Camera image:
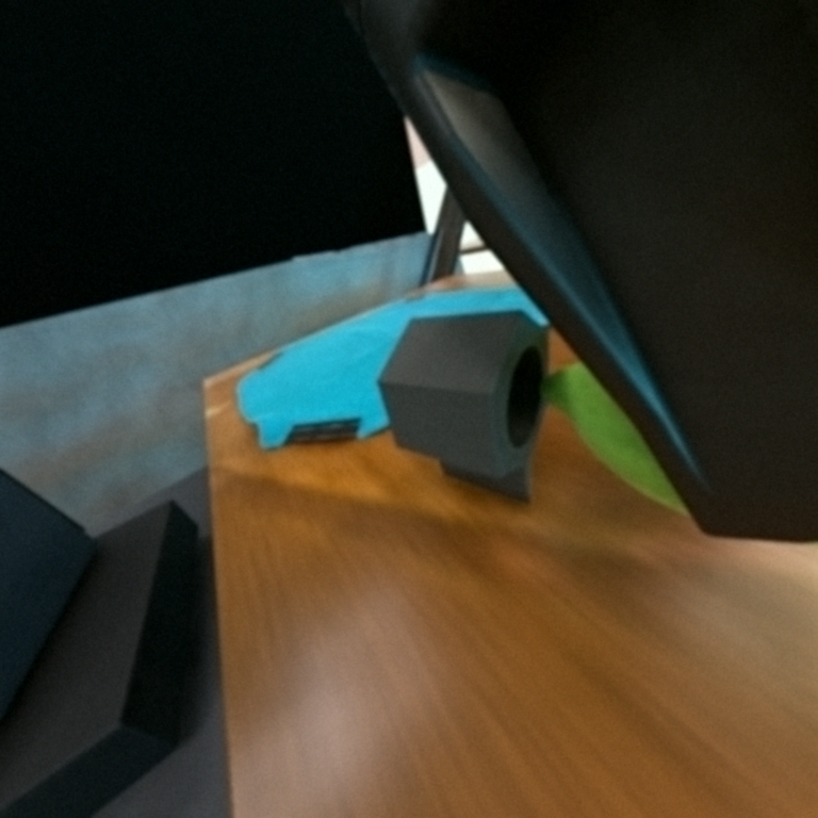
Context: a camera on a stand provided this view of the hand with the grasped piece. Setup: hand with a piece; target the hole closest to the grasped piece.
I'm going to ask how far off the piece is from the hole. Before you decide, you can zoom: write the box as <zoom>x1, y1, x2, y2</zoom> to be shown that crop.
<zoom>440, 310, 660, 530</zoom>
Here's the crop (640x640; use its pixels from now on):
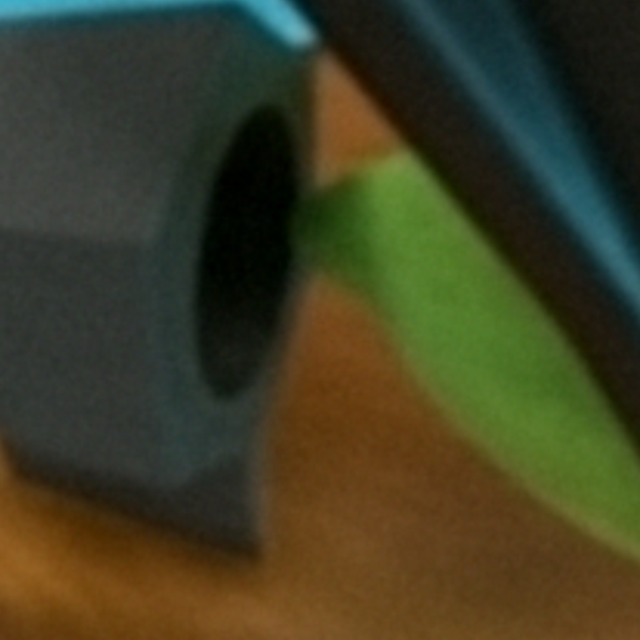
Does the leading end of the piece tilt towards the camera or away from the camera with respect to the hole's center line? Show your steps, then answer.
If it were straight, the piece would be seen about 75° from end-on
It's seen about 78° from end-on
Its rear end leans 78 - 75 = 3° away from the camera, so its leading end points towards the camera
Answer: towards
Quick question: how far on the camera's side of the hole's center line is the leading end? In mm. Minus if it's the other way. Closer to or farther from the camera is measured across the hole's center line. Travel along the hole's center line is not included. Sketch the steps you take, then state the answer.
Leading end at (290, 221), hole at (252, 255)
Gap along the axis ≈ 1.5 mm
Pushed straight in, it lands at (274, 220)
Its miss has a component of 16.6 px away from the camera
Scale that way ≈ 3.2 px/mm
Offset = 16.6 / 3.2 = 5.2 mm
Answer: -5.2
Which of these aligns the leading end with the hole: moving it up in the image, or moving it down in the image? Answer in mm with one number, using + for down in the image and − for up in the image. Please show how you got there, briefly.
Leading end at (290, 221), hole at (252, 255)
Gap along the axis ≈ 1.5 mm
Pushed straight in, it lands at (274, 220)
Its miss has a component of 37.3 px up in the image
Scale that way ≈ 10.43 px/mm
Offset = 37.3 / 10.43 = 3.6 mm
Answer: +3.6
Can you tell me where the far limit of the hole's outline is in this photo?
(294, 257)
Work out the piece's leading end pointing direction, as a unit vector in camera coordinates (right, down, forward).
[-0.79, -0.17, 0.59]
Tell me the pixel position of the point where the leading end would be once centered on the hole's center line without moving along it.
(269, 257)
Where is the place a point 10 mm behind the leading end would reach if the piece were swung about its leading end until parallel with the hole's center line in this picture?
(408, 231)
